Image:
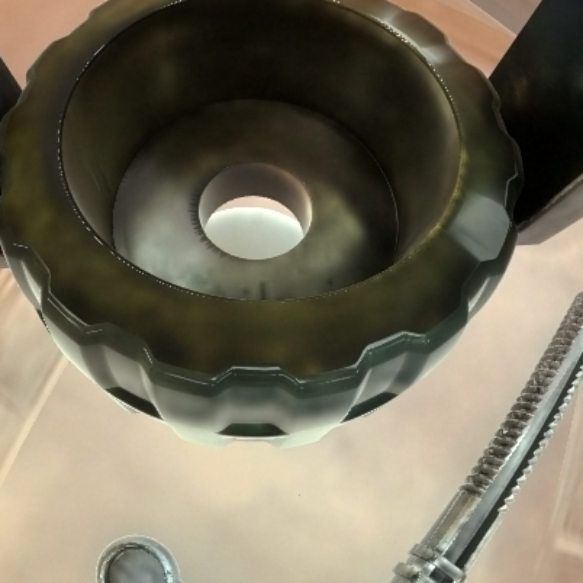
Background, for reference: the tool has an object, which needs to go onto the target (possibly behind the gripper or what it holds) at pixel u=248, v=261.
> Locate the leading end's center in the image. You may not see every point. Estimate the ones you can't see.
[253, 242]
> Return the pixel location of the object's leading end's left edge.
[57, 237]
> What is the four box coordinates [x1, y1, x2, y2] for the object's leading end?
[53, 94, 448, 449]
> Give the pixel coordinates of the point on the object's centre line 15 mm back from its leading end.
[257, 186]
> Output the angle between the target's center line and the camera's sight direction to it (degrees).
25
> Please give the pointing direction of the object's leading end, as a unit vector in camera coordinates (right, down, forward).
[-0.17, 0.36, 0.92]
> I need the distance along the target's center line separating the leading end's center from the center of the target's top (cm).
1.01
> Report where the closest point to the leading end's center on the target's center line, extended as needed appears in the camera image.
[249, 232]
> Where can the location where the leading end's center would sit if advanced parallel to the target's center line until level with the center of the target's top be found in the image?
[251, 270]
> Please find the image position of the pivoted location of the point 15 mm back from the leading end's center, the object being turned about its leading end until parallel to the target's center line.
[256, 186]
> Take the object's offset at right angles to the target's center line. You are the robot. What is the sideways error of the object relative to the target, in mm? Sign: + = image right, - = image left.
+0.7 mm
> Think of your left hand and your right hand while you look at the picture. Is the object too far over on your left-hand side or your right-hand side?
It's too far over on the right-hand side.
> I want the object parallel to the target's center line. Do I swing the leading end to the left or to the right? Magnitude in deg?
1° right
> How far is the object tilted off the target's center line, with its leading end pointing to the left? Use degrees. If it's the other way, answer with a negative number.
1
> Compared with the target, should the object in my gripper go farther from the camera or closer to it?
It should go farther from the camera.
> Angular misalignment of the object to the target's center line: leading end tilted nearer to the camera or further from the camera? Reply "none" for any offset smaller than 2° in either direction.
none
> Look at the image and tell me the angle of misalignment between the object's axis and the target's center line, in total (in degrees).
1
